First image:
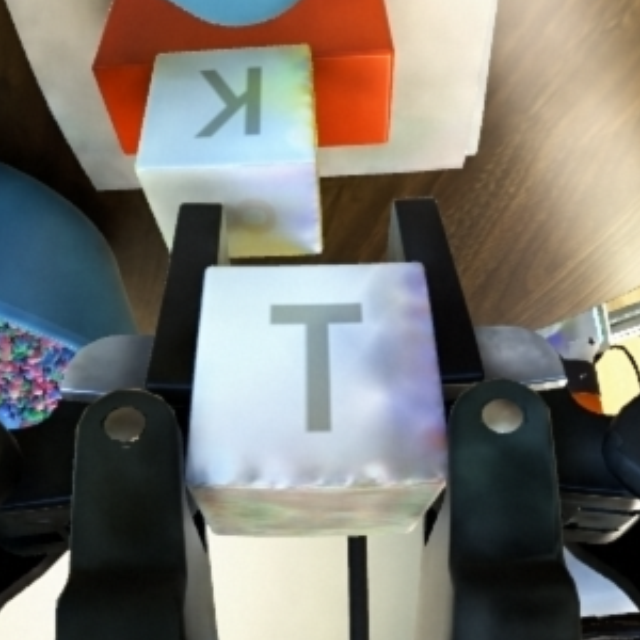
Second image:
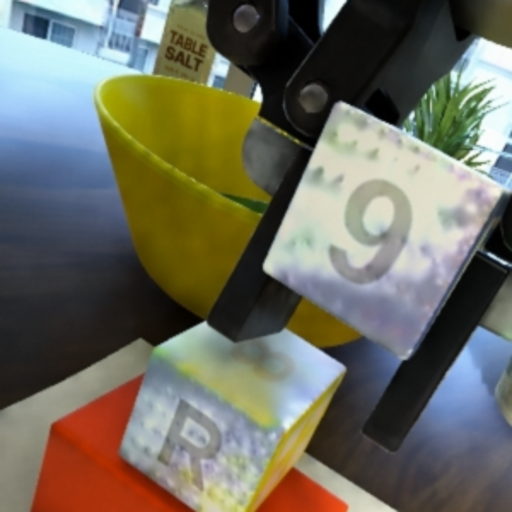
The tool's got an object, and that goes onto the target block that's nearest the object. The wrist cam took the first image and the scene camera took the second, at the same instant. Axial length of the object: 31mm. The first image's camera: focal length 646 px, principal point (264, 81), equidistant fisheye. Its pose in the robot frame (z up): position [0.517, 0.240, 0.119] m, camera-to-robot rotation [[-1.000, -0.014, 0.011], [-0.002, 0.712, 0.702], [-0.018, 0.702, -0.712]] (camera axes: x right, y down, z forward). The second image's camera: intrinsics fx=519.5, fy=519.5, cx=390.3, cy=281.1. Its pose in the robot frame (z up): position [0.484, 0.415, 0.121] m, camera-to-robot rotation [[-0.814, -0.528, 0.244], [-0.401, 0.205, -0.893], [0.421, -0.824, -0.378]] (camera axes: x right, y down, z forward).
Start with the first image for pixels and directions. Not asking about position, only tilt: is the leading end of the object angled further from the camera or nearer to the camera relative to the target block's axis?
further
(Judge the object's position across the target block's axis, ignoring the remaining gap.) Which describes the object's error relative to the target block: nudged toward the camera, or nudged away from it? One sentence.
It's nudged toward the camera.
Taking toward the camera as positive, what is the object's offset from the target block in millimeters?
4.5 mm
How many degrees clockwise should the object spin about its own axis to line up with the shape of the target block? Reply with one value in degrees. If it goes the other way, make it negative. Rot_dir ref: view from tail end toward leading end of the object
-3
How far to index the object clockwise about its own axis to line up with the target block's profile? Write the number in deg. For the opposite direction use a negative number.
-3
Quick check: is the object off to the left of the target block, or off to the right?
It's off to the right.
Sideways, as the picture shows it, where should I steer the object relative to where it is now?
Further left
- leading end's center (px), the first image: (312, 318)
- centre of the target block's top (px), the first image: (235, 217)
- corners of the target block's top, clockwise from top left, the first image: (132, 169), (317, 161), (323, 256), (171, 260)
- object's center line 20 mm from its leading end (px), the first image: (314, 441)
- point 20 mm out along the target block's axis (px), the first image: (230, 322)
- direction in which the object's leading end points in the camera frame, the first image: [0.03, -0.62, 0.79]
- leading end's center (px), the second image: (362, 300)
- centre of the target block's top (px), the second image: (260, 357)
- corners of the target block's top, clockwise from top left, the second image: (150, 345), (243, 299), (349, 366), (284, 435)
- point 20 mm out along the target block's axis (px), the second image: (295, 275)
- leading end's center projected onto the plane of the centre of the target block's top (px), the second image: (321, 384)
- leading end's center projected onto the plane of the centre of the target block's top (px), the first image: (309, 204)
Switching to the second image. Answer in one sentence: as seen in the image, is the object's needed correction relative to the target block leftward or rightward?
Its needed correction is leftward.
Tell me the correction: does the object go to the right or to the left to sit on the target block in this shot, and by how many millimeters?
To the left, 13.4 millimeters
